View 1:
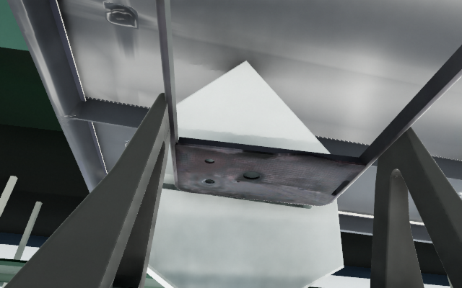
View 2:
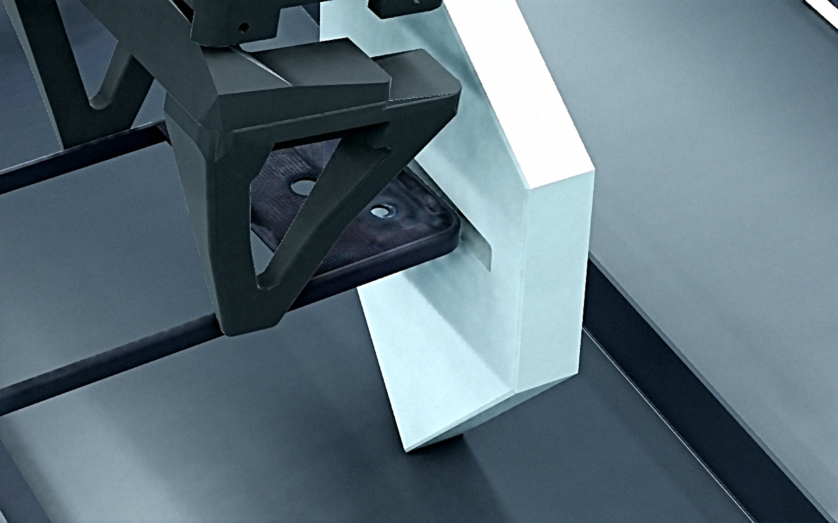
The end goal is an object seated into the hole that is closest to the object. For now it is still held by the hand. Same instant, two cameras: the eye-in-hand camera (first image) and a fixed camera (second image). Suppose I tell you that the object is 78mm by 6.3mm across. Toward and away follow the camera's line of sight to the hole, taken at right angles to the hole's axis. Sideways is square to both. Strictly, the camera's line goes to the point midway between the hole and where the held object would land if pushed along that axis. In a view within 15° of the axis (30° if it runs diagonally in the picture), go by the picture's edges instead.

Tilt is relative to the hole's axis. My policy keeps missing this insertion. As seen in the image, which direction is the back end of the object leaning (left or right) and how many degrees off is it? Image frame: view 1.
Left, 3.9 degrees
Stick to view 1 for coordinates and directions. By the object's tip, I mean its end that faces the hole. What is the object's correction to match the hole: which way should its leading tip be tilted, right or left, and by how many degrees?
Left, 3.9 degrees
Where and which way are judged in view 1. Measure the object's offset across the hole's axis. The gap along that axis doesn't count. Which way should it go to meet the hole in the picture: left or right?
Left
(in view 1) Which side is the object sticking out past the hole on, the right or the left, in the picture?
right
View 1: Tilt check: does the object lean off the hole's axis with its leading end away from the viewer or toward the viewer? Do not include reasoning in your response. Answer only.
Away
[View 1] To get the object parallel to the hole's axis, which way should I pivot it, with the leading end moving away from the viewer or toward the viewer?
Toward
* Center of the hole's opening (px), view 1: (238, 191)
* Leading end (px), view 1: (252, 194)
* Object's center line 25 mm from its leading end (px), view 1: (261, 173)
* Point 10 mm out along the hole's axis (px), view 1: (242, 183)
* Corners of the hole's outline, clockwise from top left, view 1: (161, 173), (311, 194), (312, 209), (158, 187)
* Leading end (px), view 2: (388, 154)
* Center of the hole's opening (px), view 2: (414, 172)
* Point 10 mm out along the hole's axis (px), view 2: (379, 182)
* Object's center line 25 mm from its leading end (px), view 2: (303, 183)
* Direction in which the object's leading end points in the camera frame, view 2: [0.84, -0.30, 0.45]
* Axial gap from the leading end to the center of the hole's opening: 4 mm
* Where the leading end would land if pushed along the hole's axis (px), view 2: (402, 150)
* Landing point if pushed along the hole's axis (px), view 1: (250, 197)
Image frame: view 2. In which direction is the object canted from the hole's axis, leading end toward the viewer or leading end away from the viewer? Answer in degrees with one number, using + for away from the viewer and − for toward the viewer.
+4.2
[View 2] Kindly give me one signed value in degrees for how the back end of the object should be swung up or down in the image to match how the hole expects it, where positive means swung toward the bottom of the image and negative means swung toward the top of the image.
-2.4°
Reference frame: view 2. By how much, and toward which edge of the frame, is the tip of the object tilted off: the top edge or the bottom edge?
2.4° toward the top edge
